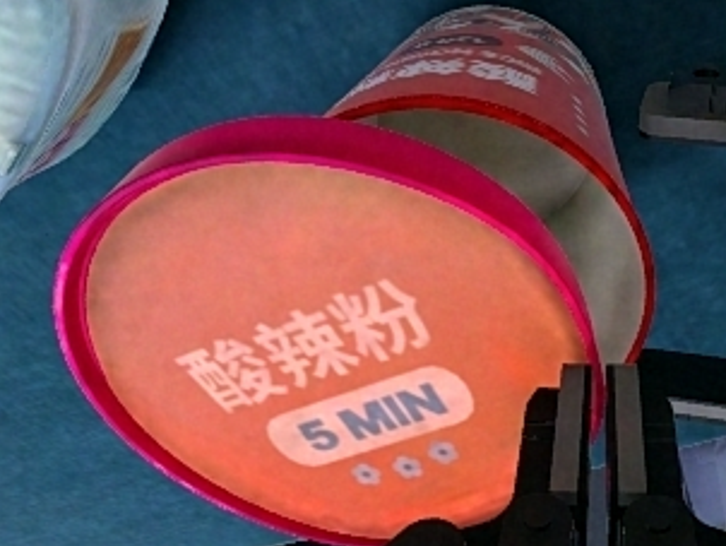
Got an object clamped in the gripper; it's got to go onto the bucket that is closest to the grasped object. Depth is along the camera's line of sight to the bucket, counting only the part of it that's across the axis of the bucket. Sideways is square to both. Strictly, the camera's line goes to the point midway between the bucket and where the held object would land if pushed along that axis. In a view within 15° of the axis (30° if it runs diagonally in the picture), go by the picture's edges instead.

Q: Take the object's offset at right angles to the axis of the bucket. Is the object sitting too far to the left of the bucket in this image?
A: Yes
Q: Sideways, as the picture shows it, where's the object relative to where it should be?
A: Too far left
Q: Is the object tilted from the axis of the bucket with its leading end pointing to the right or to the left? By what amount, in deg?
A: 0°
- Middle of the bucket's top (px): (448, 302)
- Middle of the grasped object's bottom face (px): (353, 356)
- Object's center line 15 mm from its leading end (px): (337, 399)
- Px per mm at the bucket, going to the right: 3.8
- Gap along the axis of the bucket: 2.41 cm
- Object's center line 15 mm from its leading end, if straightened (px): (337, 400)
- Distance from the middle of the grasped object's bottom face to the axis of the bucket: 1.91 cm
